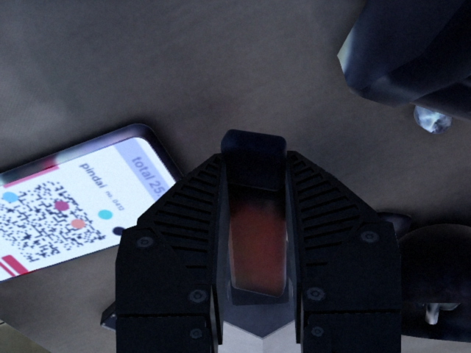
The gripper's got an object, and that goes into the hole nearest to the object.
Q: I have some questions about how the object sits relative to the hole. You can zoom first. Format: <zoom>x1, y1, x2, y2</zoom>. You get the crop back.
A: <zoom>120, 120, 330, 330</zoom>
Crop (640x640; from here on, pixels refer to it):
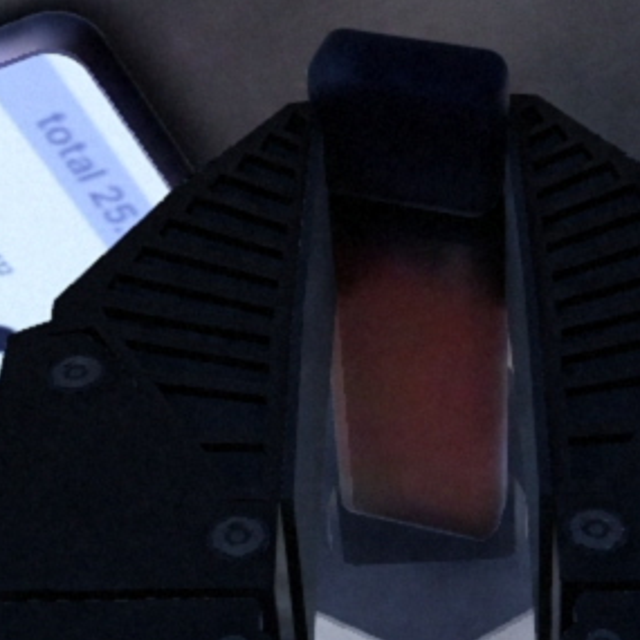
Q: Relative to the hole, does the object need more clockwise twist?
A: No.
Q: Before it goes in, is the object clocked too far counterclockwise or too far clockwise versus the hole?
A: clockwise
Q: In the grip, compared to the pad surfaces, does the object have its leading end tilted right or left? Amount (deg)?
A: 0 degrees
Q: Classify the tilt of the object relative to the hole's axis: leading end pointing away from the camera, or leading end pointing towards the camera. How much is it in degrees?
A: towards, 1 degree
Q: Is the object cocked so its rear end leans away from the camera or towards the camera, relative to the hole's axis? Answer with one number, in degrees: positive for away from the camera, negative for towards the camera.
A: +1
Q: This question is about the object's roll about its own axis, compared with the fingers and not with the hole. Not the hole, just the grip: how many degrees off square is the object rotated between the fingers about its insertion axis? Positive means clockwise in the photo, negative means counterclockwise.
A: 17°
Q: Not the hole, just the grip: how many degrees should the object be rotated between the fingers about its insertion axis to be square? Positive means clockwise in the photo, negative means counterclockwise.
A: -17°
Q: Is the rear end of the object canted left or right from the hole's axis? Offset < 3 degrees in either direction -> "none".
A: none
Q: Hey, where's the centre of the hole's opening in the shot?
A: (426, 516)
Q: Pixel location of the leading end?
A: (423, 507)
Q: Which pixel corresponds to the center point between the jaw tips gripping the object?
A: (416, 196)
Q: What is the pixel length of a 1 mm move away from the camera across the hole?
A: 5.7
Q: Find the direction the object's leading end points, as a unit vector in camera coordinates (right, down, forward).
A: [0.05, 0.75, 0.66]
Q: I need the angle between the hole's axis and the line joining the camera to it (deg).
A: 37 degrees
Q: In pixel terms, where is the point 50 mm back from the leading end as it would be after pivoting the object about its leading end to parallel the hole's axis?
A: (407, 260)
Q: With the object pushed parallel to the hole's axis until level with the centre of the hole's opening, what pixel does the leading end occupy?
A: (423, 515)
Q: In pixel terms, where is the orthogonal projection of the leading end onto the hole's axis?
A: (426, 508)
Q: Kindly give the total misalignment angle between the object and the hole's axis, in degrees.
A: 1 degree
